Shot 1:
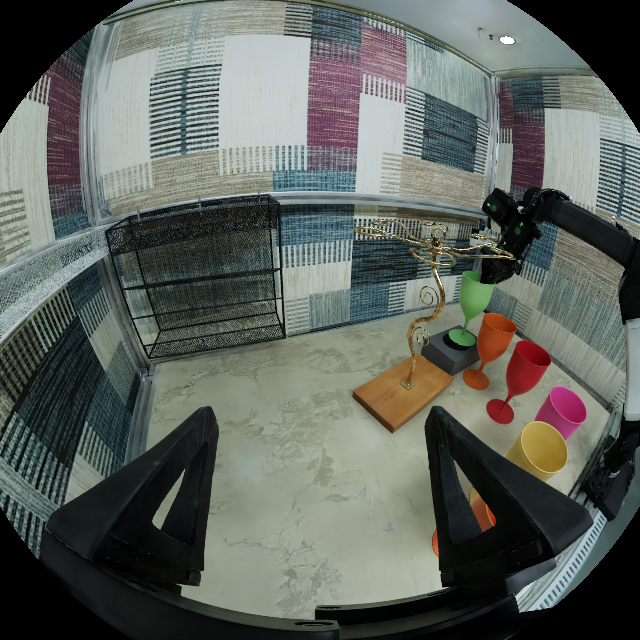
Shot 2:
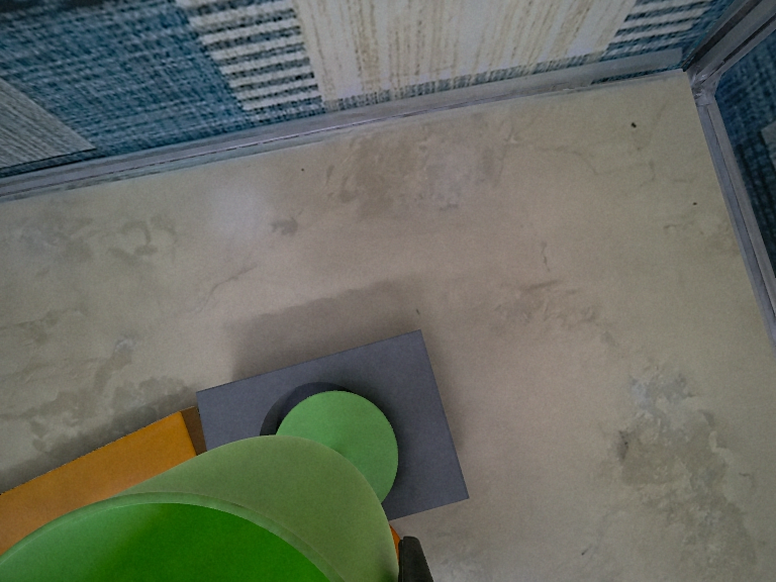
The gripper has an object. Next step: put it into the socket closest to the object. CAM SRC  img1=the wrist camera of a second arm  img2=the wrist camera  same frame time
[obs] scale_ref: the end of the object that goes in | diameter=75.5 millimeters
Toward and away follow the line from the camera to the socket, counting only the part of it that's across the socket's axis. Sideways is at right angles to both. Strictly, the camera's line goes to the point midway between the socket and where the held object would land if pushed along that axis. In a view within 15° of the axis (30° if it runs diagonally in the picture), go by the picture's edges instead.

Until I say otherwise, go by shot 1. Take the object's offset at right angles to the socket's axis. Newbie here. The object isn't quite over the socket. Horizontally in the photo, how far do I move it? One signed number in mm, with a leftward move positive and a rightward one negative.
+11 mm
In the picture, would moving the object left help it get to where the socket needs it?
Yes
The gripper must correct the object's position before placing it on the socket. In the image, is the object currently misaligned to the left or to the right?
To the right
